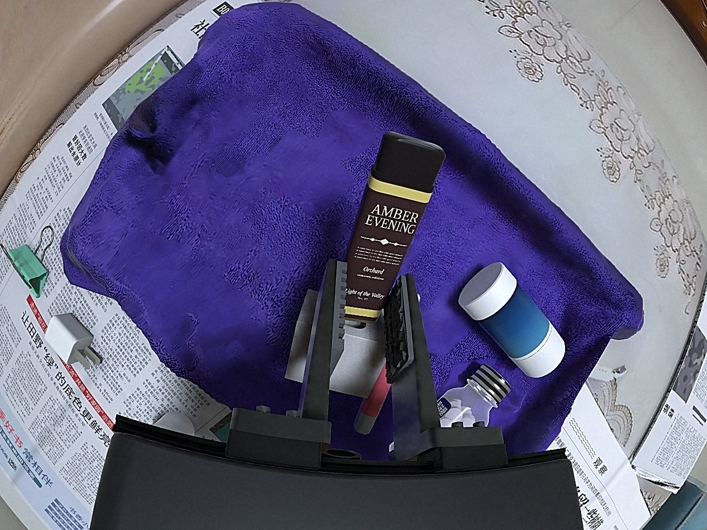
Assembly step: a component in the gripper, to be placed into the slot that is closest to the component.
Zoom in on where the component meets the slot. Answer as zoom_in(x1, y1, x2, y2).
zoom_in(220, 140, 450, 370)
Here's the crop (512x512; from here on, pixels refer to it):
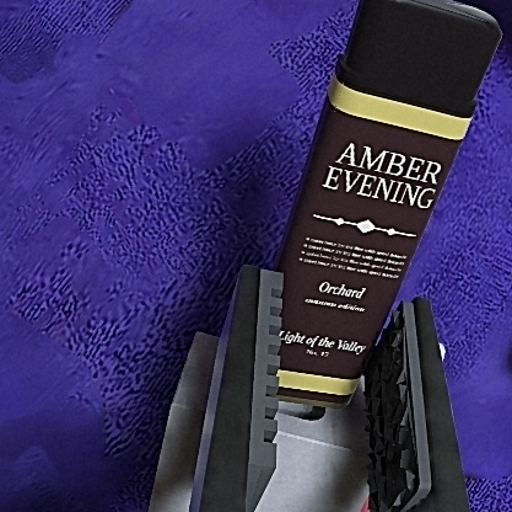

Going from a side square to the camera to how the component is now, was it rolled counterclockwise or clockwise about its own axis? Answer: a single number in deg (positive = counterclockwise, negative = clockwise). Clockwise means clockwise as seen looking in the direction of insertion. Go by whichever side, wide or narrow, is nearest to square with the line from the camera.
18

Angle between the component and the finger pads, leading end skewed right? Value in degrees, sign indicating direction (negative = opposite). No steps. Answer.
-1

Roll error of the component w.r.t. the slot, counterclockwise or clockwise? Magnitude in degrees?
counterclockwise, 10°

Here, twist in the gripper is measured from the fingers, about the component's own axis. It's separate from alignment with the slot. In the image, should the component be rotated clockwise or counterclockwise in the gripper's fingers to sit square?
clockwise

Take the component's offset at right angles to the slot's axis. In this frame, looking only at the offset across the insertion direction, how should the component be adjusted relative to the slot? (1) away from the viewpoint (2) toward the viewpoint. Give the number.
2

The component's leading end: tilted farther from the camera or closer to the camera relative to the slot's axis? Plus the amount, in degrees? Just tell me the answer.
farther, 5°

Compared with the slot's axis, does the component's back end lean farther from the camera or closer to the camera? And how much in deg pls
closer, 5°
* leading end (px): x=295, y=387
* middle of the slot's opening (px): x=269, y=391
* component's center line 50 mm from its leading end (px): x=373, y=177
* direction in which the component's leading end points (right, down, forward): [-0.26, 0.78, 0.57]
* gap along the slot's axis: 2 mm
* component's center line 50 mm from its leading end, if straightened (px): x=371, y=166
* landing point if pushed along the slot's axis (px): x=292, y=394
